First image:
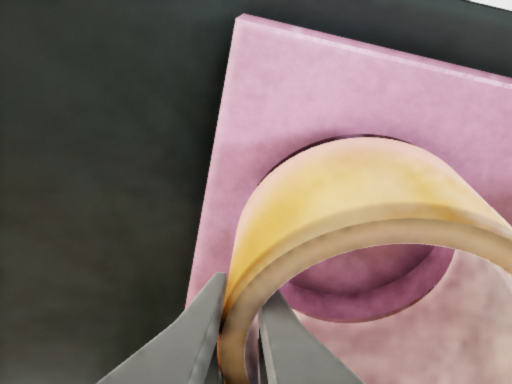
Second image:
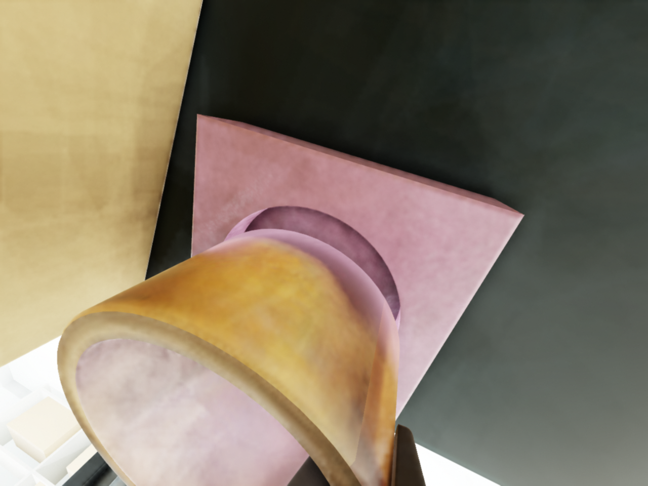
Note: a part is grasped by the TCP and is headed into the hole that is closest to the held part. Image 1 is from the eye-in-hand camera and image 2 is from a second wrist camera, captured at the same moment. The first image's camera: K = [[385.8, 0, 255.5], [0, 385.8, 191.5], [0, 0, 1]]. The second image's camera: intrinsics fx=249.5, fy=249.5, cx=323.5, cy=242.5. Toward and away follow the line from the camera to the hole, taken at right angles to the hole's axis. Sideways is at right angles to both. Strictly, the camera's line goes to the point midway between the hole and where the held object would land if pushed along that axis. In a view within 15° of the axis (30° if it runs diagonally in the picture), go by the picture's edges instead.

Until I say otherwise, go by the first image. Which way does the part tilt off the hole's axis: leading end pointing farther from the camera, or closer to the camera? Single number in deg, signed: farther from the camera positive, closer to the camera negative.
1
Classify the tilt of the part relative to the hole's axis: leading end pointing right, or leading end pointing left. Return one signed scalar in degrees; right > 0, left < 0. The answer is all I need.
0
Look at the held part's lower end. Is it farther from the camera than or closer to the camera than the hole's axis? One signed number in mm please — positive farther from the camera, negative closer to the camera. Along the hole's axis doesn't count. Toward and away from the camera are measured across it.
-4.4
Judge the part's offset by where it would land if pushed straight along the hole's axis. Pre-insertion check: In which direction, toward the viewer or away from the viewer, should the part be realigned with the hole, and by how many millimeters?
Away from the viewer, 4.4 mm
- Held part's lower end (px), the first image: (353, 249)
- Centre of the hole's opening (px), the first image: (350, 238)
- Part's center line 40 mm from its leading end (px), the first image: (379, 338)
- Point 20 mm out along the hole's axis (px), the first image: (360, 271)
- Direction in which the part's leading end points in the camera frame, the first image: [0.05, -0.45, 0.89]
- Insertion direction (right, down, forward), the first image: [0.06, -0.46, 0.89]
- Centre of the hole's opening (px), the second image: (298, 303)
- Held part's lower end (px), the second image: (288, 330)
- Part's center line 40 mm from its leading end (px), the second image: (217, 434)
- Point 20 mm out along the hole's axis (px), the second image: (275, 332)
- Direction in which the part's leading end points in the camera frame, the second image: [0.31, -0.34, 0.89]
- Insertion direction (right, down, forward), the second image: [0.31, -0.32, 0.89]
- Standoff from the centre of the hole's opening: 12.9 mm
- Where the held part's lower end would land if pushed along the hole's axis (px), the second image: (301, 311)
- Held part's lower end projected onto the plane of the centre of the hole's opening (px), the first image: (347, 229)
